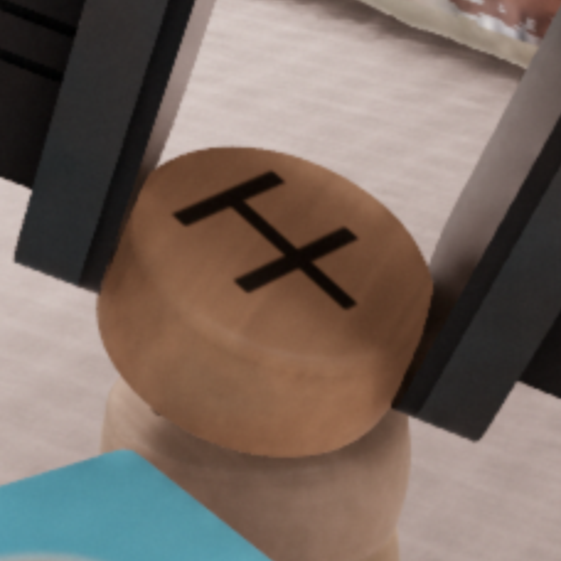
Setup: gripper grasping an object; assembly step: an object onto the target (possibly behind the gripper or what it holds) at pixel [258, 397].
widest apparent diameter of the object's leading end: 313 px
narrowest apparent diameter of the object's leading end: 207 px
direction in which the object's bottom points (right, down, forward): [-0.33, 0.69, 0.65]
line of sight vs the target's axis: 62°
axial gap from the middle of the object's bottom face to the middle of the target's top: 5.7 mm
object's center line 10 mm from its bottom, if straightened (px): (249, 227)
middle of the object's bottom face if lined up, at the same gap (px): (260, 334)
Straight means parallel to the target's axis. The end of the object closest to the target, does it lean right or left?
It leans left.
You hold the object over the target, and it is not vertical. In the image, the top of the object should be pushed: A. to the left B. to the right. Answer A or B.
A
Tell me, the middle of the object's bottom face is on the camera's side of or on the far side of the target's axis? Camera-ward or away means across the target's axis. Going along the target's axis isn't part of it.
camera's side
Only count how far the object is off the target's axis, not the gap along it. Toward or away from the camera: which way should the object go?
Away from the camera
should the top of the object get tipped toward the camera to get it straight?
no
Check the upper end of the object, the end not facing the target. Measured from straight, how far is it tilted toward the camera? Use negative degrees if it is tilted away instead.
17°
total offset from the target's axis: 2.4 mm
